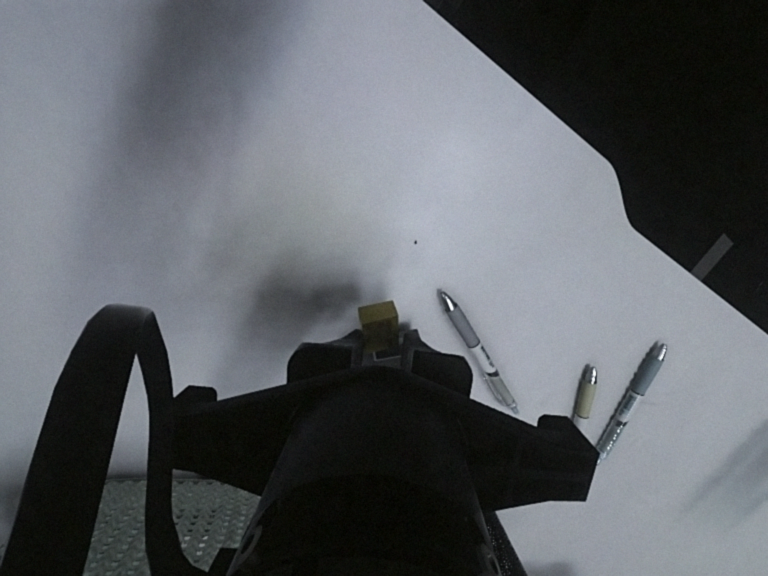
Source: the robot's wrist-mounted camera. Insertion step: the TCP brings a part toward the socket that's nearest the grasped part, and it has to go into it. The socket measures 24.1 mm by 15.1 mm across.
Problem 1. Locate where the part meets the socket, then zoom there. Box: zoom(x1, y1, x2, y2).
zoom(280, 270, 440, 430)
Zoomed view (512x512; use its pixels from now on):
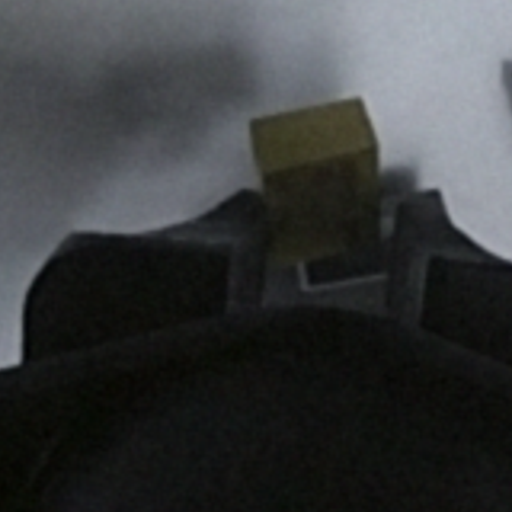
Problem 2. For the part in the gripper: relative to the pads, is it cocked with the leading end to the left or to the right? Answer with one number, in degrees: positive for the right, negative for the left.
5
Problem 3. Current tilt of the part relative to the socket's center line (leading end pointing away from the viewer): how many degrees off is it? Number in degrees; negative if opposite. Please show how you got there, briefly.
Leading end at x=321, y=232
30 mm back along its center line: x=314, y=139
If it were straight, that would be at x=313, y=119
The difference has a component of 18.3 px toward the viewer
At about 3.72 px/mm, that's 18.3 / 3.72 = 4.9 mm
Its rear end leans asin(4.9 / 30) = 9° that way, so its leading end points away from the viewer
So: 9
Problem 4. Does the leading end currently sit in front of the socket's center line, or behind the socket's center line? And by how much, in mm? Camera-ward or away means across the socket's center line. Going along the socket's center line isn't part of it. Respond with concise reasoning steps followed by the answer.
Leading end at x=321, y=232, socket at x=357, y=251
Gap along the axis ≈ 17.9 mm
Pushed straight in, it lands at x=324, y=289
Its miss has a component of 37.0 px toward the viewer
Scale that way ≈ 3.63 px/mm
Offset = 37.0 / 3.63 = 10.2 mm
So: 10.2 mm in front
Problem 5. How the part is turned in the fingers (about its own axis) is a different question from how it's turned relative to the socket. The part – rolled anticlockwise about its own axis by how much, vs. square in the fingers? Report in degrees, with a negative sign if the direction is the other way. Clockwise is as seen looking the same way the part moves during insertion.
18
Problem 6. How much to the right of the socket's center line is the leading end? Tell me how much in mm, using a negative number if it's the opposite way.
-7.4
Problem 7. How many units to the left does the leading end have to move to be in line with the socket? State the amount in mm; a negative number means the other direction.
-7.4
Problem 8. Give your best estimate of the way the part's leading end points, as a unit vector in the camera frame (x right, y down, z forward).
[0.03, 0.68, 0.73]
